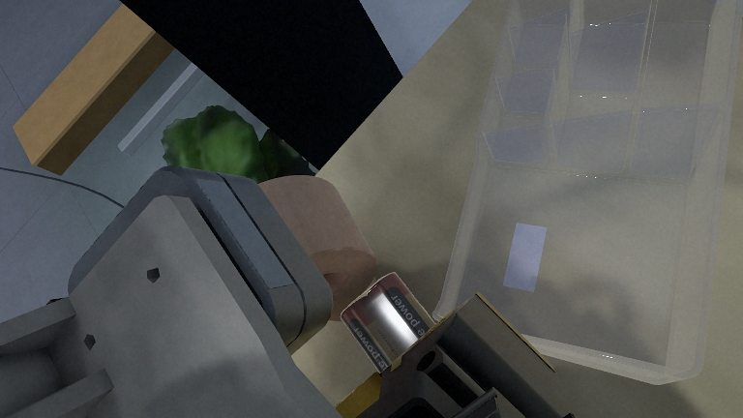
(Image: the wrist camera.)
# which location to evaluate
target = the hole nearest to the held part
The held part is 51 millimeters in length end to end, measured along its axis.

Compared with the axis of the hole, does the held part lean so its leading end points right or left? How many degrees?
left, 9 degrees
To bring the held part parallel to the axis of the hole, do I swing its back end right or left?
left
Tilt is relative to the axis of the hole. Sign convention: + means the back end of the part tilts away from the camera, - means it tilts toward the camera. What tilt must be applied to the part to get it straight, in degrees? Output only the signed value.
-11
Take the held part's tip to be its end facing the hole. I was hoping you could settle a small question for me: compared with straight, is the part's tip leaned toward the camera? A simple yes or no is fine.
Yes
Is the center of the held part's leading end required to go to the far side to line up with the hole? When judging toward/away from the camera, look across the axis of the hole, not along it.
no
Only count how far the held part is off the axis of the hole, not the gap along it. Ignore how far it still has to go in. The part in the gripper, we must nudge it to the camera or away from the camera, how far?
To the camera, 9.4 mm.
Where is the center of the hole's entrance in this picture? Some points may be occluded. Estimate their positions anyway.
[306, 298]
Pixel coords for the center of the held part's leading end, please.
[365, 291]
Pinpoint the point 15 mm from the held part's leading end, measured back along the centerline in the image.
[388, 322]
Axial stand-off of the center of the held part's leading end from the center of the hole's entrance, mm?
4.6 mm
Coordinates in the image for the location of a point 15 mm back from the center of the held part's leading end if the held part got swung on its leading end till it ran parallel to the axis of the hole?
[383, 324]
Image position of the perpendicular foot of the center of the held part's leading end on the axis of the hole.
[311, 308]
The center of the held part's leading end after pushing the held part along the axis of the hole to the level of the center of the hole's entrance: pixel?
[360, 282]
